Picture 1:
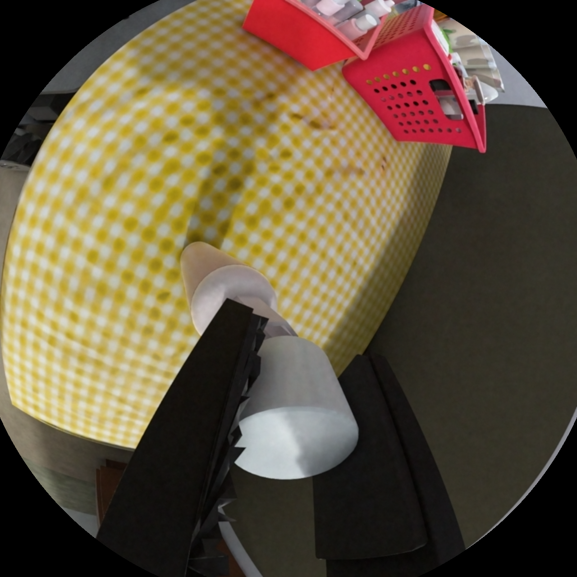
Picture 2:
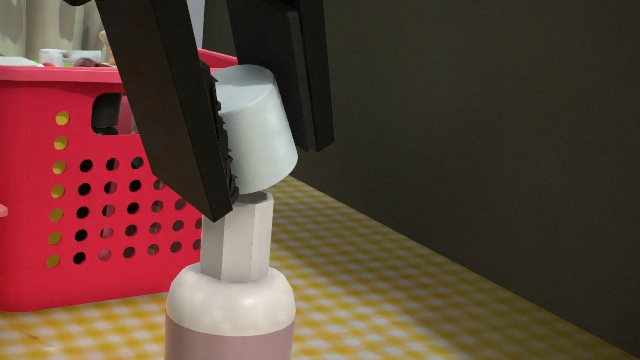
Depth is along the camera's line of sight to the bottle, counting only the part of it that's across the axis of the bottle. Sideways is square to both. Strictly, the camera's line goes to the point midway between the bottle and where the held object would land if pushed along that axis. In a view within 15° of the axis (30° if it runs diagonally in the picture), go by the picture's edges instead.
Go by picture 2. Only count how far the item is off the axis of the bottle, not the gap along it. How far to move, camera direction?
1.1 mm away from the camera.
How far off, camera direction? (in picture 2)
1.1 mm too close to the camera.
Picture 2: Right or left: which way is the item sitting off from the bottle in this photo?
right
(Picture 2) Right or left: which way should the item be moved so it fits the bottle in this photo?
left
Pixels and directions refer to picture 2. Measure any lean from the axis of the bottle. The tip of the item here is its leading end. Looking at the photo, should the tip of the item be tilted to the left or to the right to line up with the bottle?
To the left.
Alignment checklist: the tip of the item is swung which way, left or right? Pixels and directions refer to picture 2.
right
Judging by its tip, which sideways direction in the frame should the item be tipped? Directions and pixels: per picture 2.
Left
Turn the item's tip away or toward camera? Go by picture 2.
toward
